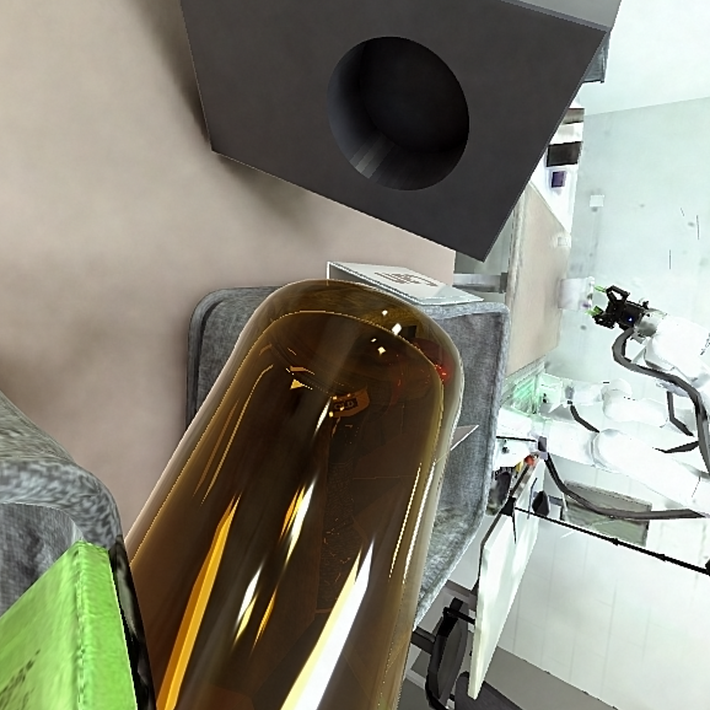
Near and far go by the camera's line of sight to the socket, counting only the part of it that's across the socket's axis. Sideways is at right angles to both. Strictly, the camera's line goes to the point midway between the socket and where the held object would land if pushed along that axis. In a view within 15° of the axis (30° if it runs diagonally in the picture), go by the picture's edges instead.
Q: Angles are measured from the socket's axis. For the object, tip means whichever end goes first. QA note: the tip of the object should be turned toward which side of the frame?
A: Right
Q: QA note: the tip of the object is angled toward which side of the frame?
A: Left
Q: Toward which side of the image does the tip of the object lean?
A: Left
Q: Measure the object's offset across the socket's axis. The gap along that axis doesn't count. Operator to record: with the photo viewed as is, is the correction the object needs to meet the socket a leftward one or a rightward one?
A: Leftward
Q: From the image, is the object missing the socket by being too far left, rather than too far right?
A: No
